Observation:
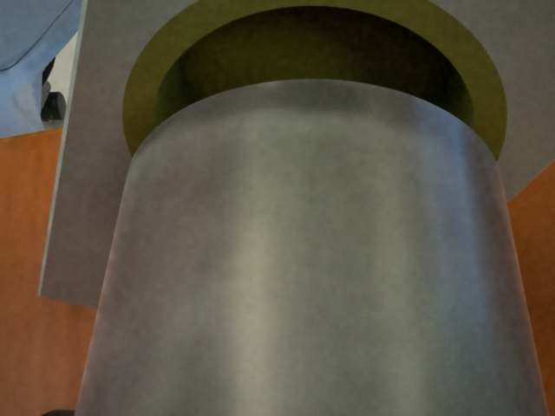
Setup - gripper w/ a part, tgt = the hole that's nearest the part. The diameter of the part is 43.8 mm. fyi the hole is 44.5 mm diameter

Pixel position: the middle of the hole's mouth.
(310, 147)
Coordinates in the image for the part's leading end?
(310, 212)
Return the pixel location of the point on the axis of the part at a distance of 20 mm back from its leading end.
(308, 374)
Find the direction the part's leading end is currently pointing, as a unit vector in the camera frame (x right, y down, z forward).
[0.04, -0.83, 0.56]
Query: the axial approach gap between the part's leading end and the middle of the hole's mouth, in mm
14.6 mm
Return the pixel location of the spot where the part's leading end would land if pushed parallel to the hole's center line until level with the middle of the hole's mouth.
(313, 129)
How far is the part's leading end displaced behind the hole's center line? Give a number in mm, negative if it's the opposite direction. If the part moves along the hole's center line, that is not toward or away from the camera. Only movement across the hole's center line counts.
-3.5
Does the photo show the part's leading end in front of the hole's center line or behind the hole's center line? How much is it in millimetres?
in front, 3.5 mm
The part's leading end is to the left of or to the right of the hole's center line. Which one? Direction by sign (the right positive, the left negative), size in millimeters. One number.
0.3
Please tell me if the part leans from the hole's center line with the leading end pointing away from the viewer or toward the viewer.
toward
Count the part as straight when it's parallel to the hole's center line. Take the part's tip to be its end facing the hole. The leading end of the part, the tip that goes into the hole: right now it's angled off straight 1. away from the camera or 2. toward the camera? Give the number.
2
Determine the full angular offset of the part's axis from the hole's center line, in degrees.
6 degrees
